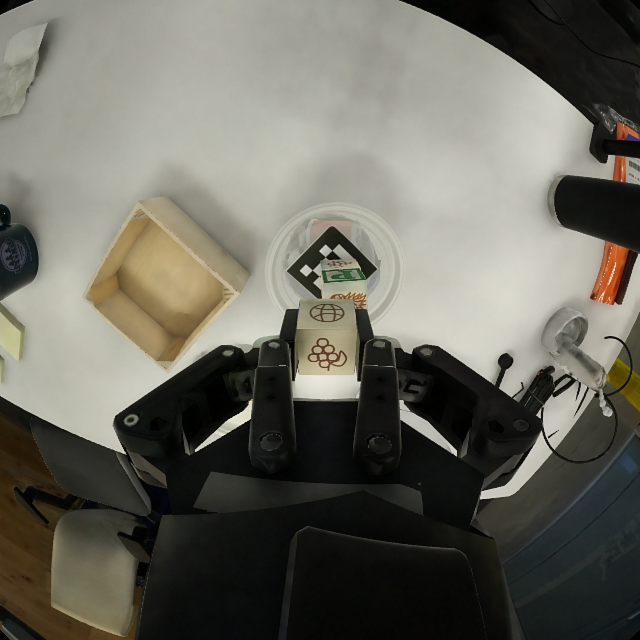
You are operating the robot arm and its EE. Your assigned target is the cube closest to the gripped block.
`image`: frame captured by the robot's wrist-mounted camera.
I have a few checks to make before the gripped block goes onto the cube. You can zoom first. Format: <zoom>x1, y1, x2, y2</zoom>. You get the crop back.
<zoom>260, 230, 430, 400</zoom>
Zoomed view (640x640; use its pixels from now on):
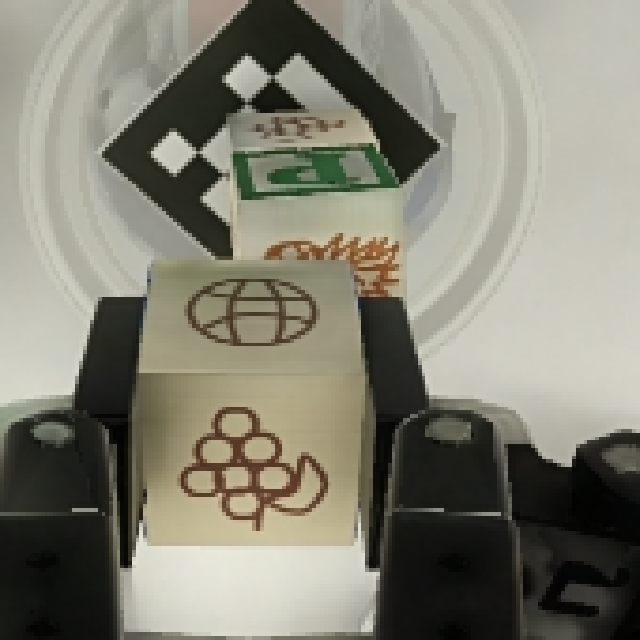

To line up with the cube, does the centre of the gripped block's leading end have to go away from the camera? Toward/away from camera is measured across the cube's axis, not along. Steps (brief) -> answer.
Leading end at [250, 342], cube at [324, 271]
Gap along the axis ≈ 32.1 mm
Pushed straight on, it lands at [238, 264]
Its miss has a component of 27.7 px toward the camera
Scale that way ≈ 5.22 px/mm
Offset = 27.7 / 5.22 = 5.3 mm
=> Yes

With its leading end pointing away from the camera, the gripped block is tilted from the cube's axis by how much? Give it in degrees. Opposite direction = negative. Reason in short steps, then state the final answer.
If it were straight, the gripped block would be seen about 26° from end-on
It's seen about 33° from end-on
Its rear end leans 33 - 26 = 7° away from the camera, so its leading end points toward the camera
=> -7

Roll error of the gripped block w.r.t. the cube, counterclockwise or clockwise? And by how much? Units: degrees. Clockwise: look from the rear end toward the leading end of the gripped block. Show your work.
Across its leading end, its midline runs from [153, 342] to [347, 343]
Matched to the cube, that would run from [153, 347] to [347, 337]
So it's rolled about 4° clockwise
=> Clockwise, 4°

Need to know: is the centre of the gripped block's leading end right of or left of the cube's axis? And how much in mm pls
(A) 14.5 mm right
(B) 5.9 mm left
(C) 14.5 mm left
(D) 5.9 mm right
C
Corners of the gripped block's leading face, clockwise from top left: [149, 256], [353, 258], [342, 420], [156, 419]
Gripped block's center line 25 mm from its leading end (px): [251, 445]
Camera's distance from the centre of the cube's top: 20.6 cm
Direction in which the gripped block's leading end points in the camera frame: [0.01, -0.55, 0.84]
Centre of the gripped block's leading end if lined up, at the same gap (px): [350, 350]
